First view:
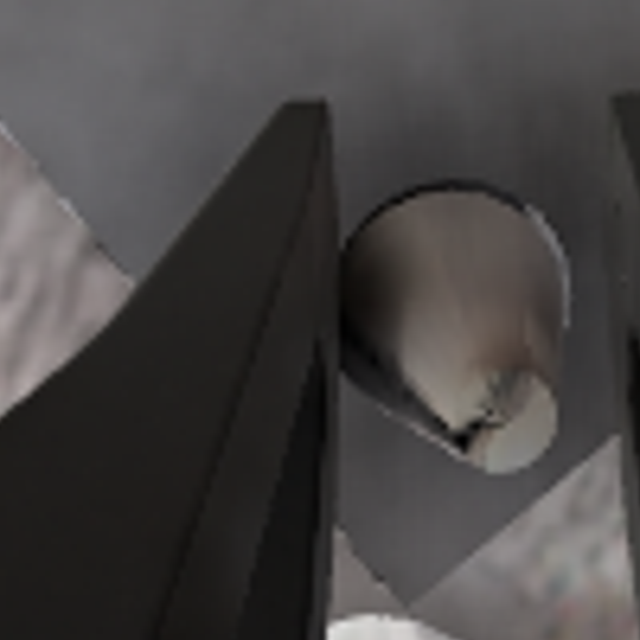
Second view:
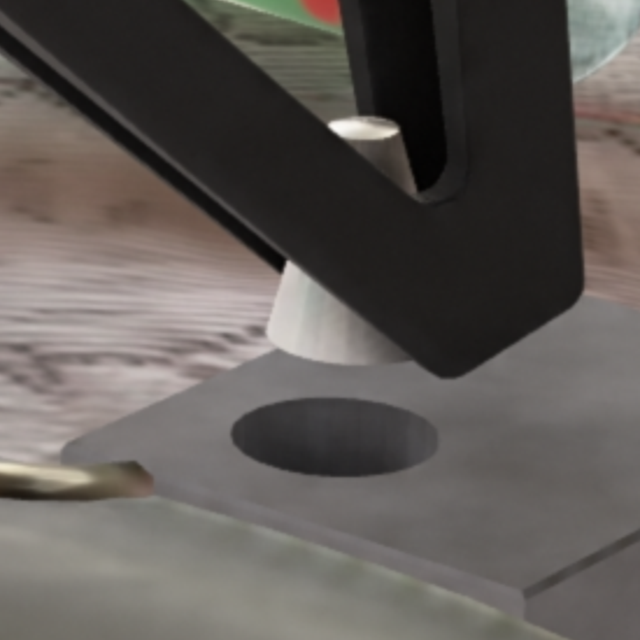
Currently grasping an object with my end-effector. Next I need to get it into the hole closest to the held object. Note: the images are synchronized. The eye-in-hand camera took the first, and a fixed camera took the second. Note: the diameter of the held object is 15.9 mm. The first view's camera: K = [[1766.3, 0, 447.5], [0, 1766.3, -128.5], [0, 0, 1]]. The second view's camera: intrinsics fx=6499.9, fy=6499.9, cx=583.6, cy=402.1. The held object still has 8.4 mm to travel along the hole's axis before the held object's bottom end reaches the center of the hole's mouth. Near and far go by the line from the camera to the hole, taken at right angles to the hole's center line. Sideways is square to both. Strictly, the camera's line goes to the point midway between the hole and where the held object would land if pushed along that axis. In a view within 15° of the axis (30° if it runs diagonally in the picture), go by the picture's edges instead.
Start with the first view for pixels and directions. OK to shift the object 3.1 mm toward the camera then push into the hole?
Not yet. That move goes the wrong way. Shift the object 3.1 mm away from the camera. Then guide it straight in.

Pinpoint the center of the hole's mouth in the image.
(449, 302)

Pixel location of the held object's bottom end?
(446, 307)

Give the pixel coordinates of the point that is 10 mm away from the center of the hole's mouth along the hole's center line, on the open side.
(479, 350)

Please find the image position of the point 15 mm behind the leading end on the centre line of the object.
(496, 399)

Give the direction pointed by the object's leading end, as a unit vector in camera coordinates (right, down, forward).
[-0.19, -0.11, 0.97]

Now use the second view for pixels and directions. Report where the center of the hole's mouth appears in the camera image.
(335, 436)

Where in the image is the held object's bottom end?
(361, 334)

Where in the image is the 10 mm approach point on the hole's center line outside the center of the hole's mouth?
(340, 325)

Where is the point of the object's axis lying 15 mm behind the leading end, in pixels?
(361, 166)

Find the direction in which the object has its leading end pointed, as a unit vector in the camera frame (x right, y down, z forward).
[-0.02, 0.93, 0.38]

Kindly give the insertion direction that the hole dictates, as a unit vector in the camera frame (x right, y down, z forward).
[-0.05, 0.93, 0.37]

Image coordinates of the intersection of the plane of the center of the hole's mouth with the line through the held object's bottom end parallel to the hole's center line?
(357, 426)

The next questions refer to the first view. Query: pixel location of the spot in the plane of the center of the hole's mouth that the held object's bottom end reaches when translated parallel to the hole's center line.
(423, 269)

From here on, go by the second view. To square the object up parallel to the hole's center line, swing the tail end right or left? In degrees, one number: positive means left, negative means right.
-2
